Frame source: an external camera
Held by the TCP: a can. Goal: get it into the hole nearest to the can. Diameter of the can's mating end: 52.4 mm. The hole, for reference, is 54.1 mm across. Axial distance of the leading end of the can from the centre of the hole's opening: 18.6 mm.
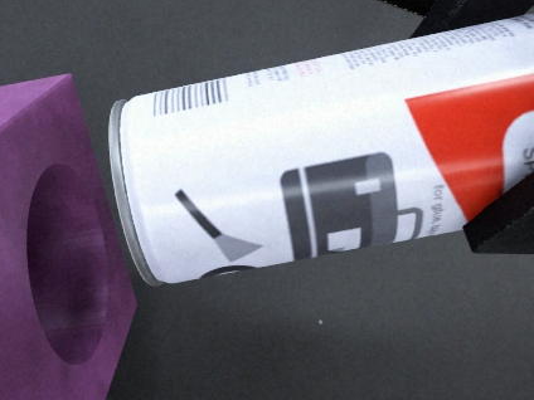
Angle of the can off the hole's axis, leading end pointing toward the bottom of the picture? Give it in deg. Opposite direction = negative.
+2
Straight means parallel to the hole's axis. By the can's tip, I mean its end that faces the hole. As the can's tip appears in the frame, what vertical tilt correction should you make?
Tip tilted up
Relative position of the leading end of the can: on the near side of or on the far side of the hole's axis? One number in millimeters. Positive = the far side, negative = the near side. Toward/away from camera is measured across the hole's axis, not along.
+5.6
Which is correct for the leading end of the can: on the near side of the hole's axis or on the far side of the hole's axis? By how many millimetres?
5.6 mm to the far side
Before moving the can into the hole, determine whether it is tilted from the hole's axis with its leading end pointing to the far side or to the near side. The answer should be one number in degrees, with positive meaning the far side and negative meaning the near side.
-4
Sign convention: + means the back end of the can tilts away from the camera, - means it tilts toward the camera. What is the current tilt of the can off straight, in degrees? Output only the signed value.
+4
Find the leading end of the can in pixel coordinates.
(136, 192)
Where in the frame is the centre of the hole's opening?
(73, 261)
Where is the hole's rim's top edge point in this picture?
(60, 163)
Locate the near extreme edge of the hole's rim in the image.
(28, 273)
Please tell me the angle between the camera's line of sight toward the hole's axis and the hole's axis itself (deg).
68
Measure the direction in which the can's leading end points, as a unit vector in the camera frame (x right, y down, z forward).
[-0.98, 0.19, 0.08]
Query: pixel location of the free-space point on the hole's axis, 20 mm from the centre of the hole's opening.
(144, 251)
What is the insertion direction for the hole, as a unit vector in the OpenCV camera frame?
[-0.98, 0.16, 0.15]
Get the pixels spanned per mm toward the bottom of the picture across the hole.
3.7
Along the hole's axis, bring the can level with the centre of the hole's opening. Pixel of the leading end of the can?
(73, 202)
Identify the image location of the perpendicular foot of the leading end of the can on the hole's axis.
(139, 251)
